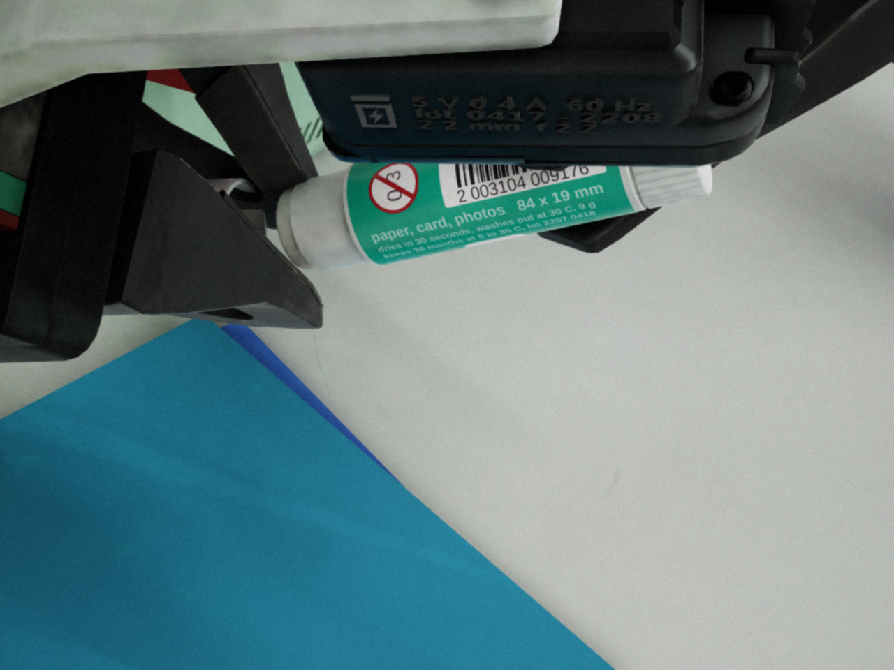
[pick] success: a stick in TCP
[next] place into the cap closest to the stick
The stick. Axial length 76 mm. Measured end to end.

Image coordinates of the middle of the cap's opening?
[244, 230]
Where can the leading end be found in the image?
[296, 229]
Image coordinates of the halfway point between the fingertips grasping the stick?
[545, 199]
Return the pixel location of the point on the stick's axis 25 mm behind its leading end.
[416, 202]
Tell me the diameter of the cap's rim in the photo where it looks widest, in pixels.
94
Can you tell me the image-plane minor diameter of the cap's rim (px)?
43
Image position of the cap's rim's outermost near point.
[222, 230]
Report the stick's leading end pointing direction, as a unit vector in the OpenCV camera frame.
[-0.91, 0.16, 0.38]
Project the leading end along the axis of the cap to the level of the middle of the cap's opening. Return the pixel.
[248, 229]
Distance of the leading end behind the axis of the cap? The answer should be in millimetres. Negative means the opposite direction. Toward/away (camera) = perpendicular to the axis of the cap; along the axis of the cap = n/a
1.7
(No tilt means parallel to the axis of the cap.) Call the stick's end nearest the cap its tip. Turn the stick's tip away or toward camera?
toward
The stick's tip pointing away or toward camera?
away
